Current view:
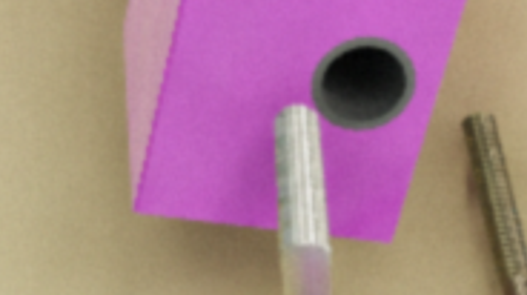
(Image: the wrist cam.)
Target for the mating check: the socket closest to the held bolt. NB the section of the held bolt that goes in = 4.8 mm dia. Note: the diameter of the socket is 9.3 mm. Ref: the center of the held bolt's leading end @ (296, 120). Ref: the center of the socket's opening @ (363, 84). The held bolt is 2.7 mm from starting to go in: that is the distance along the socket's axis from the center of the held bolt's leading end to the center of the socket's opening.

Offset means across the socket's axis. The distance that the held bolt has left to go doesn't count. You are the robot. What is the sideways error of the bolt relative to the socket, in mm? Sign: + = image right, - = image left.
-8.0 mm
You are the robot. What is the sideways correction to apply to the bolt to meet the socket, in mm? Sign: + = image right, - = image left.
+8.0 mm
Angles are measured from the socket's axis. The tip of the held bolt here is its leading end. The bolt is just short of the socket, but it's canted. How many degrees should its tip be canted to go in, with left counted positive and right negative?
+6°
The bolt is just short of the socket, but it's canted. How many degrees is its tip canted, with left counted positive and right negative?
-6°
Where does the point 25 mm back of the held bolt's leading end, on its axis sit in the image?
(306, 268)
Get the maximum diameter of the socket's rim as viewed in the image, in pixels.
87 px
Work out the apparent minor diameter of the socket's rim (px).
74 px
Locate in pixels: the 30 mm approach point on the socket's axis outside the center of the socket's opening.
(420, 247)
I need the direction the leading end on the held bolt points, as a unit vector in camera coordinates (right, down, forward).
[-0.06, -0.44, 0.90]
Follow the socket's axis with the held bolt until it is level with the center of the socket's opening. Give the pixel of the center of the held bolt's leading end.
(293, 107)
